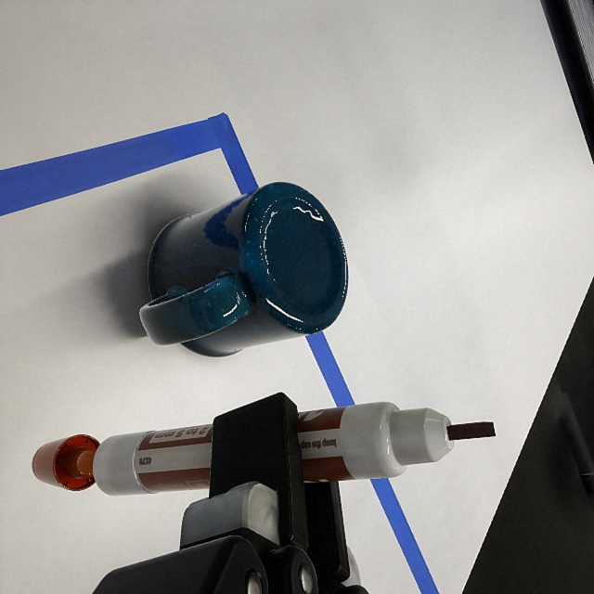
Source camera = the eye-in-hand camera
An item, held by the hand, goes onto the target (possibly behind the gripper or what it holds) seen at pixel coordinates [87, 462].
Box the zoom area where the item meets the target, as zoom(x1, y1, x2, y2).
zoom(0, 340, 240, 580)
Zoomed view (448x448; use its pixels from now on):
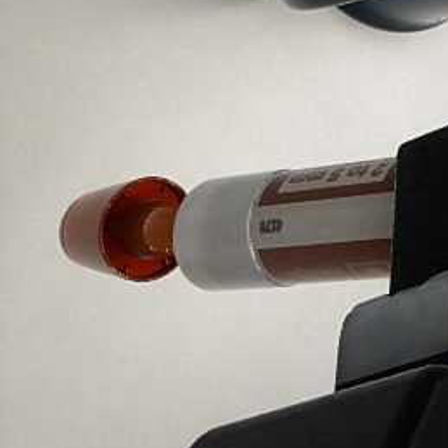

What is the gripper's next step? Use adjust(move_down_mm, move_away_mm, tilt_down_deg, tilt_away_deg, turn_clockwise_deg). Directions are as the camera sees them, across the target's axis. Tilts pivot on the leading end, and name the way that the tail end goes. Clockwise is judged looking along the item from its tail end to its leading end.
adjust(-0.9, 3.0, 4, -13, 0)
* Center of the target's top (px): (163, 228)
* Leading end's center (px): (215, 234)
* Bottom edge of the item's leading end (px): (213, 291)
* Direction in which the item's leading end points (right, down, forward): [-0.86, 0.21, 0.46]
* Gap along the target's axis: 2.4 cm
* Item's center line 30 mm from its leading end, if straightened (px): (321, 234)
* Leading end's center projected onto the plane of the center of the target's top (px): (147, 233)
